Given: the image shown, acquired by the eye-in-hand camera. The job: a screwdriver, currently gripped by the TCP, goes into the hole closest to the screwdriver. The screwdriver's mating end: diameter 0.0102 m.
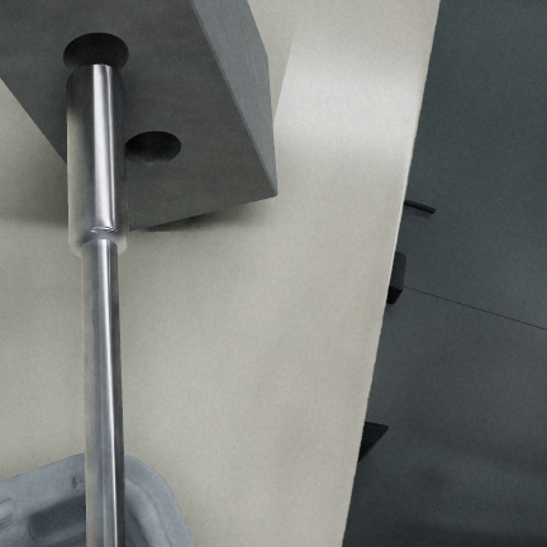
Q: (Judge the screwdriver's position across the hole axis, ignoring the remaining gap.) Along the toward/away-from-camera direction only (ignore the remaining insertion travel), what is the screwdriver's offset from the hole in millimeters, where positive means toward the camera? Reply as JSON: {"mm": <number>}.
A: {"mm": -6.4}
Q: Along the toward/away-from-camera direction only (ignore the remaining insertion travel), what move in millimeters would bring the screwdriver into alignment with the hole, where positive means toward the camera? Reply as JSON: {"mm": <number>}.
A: {"mm": 6.4}
